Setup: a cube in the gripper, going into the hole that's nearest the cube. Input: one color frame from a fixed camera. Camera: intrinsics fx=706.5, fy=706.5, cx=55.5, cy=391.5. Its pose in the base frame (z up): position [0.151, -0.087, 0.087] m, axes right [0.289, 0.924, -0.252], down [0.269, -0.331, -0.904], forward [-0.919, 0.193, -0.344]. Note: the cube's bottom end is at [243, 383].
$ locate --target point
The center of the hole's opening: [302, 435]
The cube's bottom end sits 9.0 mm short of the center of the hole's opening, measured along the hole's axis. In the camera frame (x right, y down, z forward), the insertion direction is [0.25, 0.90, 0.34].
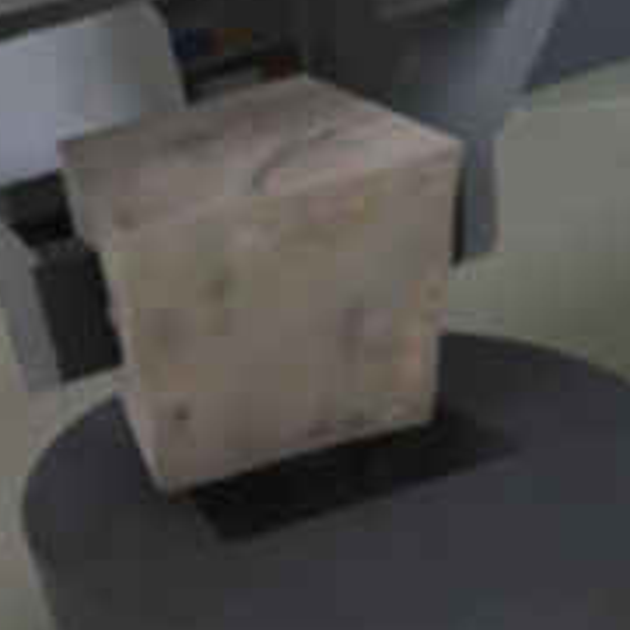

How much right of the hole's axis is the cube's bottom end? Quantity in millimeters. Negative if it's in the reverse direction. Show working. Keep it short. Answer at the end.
Leading end at [243, 383], hole at [302, 435]
Gap along the axis ≈ 9.0 mm
Pushed straight in, it lands at [252, 432]
Its miss has a component of 48.8 px left
Scale that way ≈ 6.35 px/mm
Offset = 48.8 / 6.35 = 7.7 mm
So: -7.7
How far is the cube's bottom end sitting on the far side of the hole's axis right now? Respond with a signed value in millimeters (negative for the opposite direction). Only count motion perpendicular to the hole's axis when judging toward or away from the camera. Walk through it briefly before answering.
Leading end at [243, 383], hole at [302, 435]
Gap along the axis ≈ 9.0 mm
Pushed straight in, it lands at [252, 432]
Its miss has a component of 9.5 px away from the camera
Scale that way ≈ 2.77 px/mm
Offset = 9.5 / 2.77 = 3.4 mm
So: 3.4
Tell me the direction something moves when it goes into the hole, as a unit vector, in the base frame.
[0.00, 0.00, -1.00]
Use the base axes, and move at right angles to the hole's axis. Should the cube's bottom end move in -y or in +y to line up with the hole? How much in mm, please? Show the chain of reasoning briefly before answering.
Move right ≈ 7.7 mm, along [0.49, 0.87, 0.00]
Move away from the camera ≈ -3.4 mm, along [-0.87, 0.49, 0.00]
y: 7.7 × 0.87 + -3.4 × 0.49 = 5.0 mm
So: +y, 5.0 mm
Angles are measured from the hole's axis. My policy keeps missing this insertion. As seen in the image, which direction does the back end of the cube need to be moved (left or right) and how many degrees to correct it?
Left, 5 degrees
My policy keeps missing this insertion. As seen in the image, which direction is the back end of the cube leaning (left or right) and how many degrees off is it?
Right, 5 degrees
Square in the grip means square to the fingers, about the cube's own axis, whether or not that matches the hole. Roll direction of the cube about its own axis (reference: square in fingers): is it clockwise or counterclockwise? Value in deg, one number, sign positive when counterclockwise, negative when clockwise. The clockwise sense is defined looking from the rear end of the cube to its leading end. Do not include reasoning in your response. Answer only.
-2
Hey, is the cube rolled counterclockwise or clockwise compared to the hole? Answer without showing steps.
clockwise
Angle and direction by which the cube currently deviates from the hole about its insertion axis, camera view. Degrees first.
3° clockwise
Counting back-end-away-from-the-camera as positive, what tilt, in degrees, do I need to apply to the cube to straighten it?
14 degrees
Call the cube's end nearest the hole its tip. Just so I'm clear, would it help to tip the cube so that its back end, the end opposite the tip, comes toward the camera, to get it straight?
No
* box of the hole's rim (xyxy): [139, 359, 531, 545]
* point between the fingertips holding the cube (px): [245, 326]
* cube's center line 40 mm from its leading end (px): [224, 141]
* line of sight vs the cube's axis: 53 degrees
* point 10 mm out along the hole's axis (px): [294, 378]
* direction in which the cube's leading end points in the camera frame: [0.22, 0.79, 0.58]
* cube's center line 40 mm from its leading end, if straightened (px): [199, 131]
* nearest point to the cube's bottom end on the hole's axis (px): [294, 384]
